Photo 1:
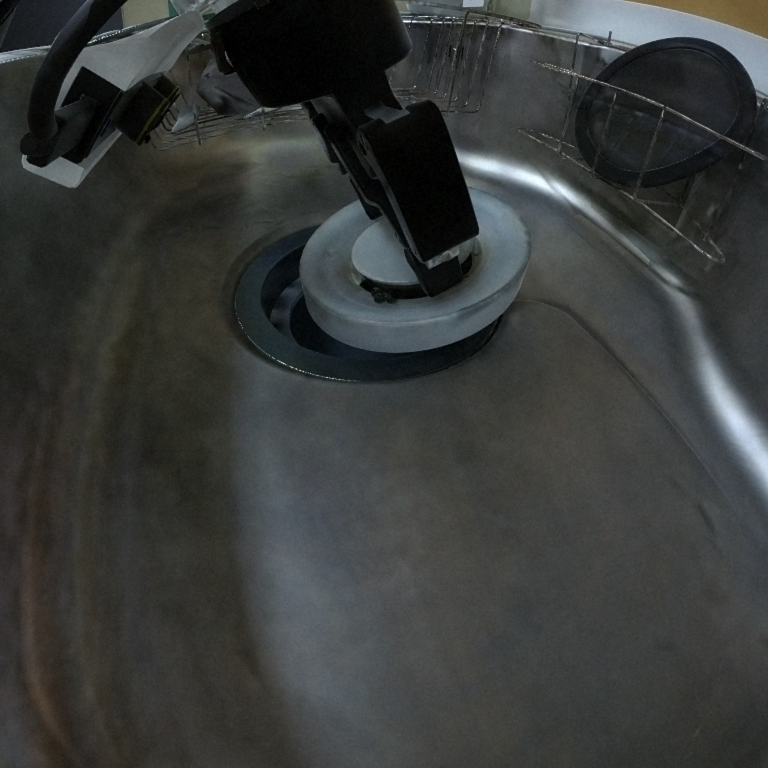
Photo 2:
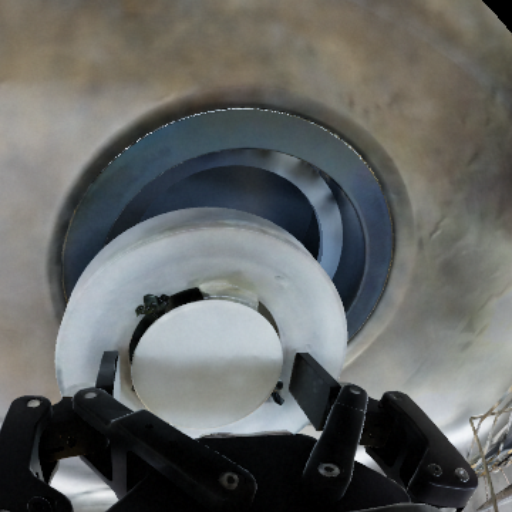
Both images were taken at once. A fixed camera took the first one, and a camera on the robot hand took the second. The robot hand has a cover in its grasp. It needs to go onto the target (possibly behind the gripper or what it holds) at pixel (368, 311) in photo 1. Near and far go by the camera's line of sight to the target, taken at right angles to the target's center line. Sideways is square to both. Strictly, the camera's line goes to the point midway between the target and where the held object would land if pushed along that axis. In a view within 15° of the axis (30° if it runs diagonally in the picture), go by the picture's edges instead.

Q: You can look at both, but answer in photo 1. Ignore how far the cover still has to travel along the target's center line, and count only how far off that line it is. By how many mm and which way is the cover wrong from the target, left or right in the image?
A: 27 mm right
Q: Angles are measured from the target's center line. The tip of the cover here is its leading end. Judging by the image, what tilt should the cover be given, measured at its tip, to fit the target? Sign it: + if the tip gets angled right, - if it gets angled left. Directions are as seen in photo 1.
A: -14°
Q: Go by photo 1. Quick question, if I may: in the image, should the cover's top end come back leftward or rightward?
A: It should come back 14° rightward.
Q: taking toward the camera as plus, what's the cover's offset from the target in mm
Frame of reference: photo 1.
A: +11 mm
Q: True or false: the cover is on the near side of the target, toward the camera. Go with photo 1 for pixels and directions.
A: True
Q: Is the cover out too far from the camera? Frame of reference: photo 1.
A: No
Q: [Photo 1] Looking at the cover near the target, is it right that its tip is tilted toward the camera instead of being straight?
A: No
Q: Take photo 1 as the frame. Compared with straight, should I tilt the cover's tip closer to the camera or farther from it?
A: Closer to the camera.
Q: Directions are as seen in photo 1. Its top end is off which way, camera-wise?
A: Toward the camera.
